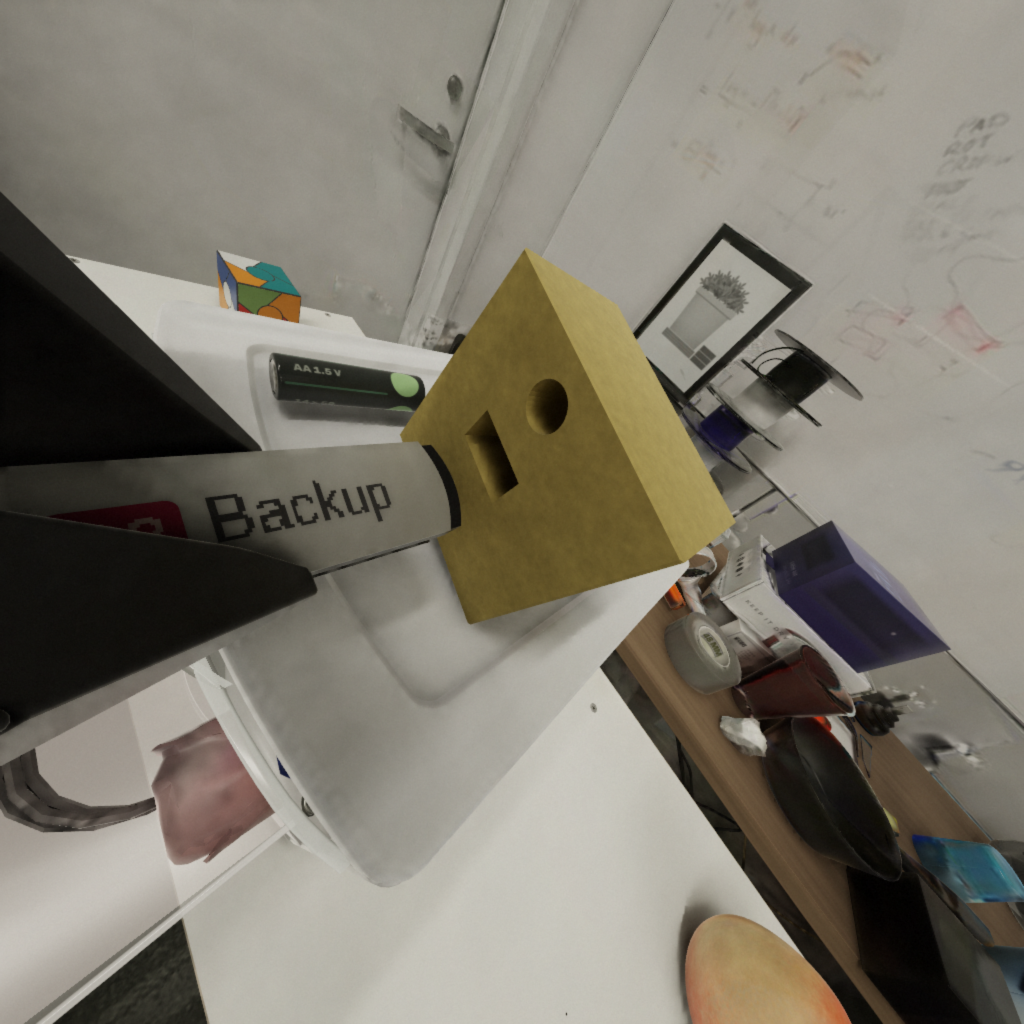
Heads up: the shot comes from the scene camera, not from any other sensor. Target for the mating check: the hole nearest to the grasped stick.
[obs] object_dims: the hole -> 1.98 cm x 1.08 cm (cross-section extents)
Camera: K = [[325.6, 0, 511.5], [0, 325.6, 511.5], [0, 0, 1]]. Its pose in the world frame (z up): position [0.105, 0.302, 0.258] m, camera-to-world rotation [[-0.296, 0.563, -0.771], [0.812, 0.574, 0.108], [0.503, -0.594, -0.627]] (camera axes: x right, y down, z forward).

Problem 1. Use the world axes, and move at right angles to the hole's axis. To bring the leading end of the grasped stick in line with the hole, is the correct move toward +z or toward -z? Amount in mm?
+z, 4.0 mm
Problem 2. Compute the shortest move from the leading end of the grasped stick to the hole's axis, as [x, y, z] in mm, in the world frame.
[-2.9, -4.3, 4.0]
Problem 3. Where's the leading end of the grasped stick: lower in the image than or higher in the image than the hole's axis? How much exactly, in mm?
lower, 6.5 mm
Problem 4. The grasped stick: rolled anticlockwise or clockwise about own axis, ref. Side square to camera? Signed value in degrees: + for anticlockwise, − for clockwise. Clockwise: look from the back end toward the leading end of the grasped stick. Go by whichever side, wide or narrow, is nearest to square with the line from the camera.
15
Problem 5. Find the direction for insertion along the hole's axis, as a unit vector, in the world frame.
[-0.83, 0.56, 0.00]
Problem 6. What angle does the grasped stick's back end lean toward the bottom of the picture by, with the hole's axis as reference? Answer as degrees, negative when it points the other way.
3
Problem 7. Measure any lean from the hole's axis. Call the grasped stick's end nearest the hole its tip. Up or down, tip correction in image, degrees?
Down 3°
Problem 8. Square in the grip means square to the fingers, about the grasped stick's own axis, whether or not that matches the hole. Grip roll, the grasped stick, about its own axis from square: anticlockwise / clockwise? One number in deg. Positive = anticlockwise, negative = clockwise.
-14
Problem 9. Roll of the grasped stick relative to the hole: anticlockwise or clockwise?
clockwise
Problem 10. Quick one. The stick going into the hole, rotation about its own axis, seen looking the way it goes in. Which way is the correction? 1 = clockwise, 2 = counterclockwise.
2
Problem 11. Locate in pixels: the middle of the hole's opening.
(489, 457)
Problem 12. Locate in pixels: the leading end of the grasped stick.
(446, 489)
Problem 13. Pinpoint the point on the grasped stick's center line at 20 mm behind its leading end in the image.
(350, 508)
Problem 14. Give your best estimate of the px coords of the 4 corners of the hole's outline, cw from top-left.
(487, 409), (518, 483), (491, 503), (464, 434)
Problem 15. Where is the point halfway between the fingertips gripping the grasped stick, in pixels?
(254, 529)
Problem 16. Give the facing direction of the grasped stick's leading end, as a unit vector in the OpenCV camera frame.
[0.69, -0.21, 0.69]
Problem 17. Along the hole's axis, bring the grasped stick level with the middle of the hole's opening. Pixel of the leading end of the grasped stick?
(492, 484)
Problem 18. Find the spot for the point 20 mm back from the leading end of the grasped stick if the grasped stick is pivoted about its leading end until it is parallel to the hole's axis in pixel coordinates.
(349, 501)
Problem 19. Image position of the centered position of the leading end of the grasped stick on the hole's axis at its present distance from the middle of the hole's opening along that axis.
(442, 459)
